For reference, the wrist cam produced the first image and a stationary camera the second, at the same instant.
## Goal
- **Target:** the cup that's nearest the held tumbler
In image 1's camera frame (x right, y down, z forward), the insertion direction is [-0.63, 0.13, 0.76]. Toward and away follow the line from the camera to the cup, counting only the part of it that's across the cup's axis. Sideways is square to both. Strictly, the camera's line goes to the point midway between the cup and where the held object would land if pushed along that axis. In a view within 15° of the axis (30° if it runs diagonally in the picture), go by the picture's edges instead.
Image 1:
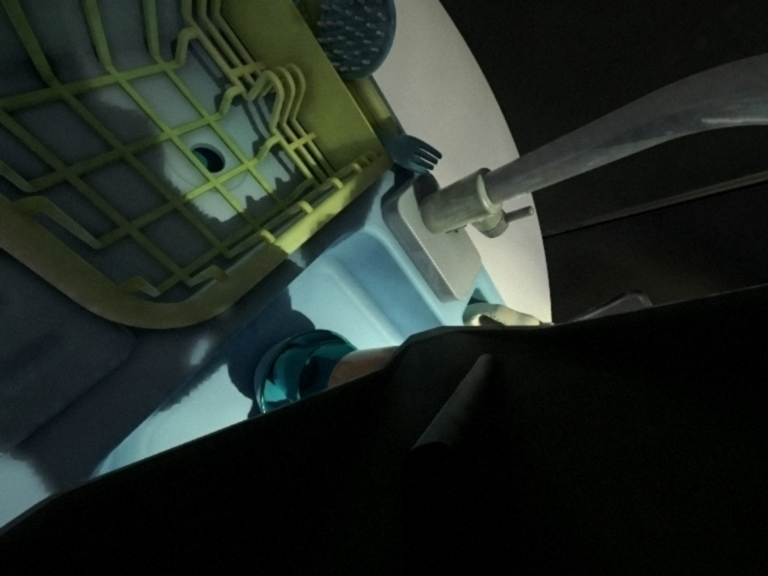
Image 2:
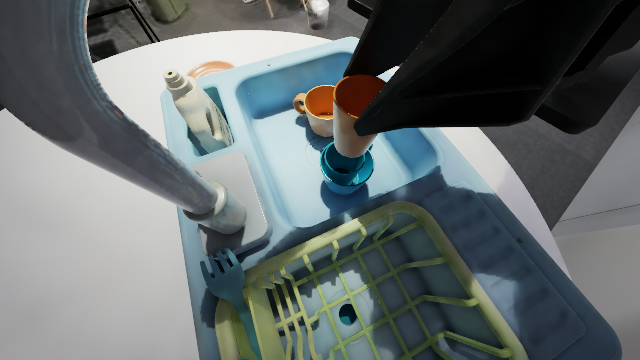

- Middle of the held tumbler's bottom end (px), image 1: (358, 385)
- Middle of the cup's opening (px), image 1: (335, 380)
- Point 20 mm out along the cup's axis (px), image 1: (357, 386)
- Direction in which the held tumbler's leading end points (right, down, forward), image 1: [-0.62, 0.13, 0.78]
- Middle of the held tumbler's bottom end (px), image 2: (351, 143)
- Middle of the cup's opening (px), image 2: (344, 156)
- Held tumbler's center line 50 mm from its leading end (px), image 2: (364, 98)
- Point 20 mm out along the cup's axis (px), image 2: (347, 144)
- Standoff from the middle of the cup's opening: 25.8 mm
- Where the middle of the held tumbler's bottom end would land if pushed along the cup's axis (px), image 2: (347, 158)
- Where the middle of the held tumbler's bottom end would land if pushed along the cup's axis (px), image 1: (330, 377)

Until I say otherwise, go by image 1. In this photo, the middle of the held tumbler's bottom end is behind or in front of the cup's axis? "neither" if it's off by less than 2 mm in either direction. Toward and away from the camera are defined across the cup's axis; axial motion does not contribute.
In front

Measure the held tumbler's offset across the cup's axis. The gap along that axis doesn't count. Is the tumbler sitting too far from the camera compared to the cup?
No

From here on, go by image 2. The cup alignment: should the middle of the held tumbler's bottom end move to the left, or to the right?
Left

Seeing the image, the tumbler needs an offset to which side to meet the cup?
The left
